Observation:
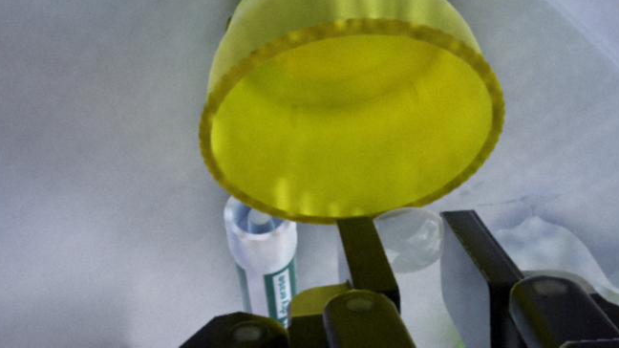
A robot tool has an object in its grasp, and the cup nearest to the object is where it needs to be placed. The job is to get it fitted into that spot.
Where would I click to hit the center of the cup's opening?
(351, 140)

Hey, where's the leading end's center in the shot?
(402, 230)

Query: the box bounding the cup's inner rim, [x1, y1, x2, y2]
[211, 36, 492, 220]

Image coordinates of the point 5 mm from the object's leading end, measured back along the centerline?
(406, 249)

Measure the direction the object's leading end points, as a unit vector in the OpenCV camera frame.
[-0.06, -0.72, 0.70]

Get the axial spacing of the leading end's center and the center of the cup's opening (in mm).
3.1 mm

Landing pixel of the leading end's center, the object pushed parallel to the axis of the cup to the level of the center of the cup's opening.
(400, 218)

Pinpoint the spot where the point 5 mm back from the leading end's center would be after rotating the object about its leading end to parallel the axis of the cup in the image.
(406, 250)

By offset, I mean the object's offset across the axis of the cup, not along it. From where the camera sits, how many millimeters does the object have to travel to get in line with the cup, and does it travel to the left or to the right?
7.3 mm, to the left

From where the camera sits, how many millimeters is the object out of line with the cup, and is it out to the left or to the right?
7.3 mm, to the right

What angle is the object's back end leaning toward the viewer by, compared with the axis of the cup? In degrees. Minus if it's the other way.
+4

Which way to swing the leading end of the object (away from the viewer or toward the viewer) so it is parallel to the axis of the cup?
Toward

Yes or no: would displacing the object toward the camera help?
Yes

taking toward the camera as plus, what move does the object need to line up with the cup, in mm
+29.4 mm

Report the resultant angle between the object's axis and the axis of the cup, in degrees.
4 deg
